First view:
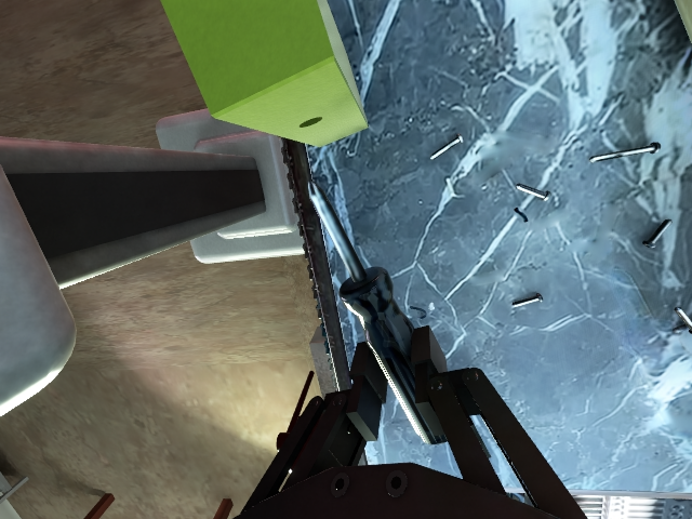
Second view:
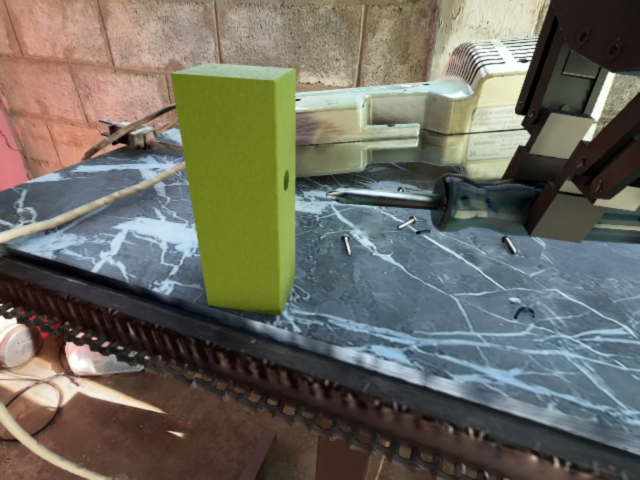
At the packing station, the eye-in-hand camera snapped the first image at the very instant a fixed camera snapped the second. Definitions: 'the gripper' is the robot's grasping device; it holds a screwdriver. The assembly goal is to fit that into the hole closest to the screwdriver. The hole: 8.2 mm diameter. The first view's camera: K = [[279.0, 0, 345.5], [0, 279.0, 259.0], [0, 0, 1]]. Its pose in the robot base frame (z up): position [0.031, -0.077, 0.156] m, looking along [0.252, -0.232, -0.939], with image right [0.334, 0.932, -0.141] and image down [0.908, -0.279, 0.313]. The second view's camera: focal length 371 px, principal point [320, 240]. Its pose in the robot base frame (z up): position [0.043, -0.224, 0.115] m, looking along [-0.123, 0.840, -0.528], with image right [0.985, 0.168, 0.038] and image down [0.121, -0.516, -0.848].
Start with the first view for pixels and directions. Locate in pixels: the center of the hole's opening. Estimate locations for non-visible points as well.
[310, 122]

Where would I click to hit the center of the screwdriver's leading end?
[309, 180]

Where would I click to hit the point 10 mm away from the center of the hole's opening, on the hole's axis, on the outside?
[321, 153]

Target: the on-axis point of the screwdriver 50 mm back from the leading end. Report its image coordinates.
[371, 299]

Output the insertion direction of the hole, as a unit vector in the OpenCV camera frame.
[-0.33, -0.91, -0.25]

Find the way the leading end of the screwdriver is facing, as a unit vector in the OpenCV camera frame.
[-0.45, -0.86, -0.24]

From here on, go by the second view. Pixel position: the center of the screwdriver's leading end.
[326, 194]

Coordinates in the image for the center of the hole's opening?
[286, 180]

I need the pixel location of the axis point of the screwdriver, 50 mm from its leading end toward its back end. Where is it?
[464, 204]

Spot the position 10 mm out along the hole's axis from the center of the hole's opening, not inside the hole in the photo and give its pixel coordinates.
[312, 183]

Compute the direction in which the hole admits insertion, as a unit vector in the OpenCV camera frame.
[-0.98, -0.12, 0.12]

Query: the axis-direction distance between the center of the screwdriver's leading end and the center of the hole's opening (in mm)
16.6 mm

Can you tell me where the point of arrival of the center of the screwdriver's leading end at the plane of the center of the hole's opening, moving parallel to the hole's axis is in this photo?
[281, 189]

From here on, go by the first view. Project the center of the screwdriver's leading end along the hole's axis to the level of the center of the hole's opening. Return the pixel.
[291, 131]

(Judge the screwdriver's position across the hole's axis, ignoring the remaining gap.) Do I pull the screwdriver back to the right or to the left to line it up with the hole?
right

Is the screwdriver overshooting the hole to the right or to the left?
left

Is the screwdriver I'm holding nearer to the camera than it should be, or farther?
It's farther than it should be.

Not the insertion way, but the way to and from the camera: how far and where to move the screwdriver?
2.2 mm closer to the camera

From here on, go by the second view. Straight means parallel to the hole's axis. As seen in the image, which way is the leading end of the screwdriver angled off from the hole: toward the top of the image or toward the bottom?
bottom

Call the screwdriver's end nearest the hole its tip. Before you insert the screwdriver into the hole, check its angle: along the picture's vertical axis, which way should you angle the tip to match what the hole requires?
Up
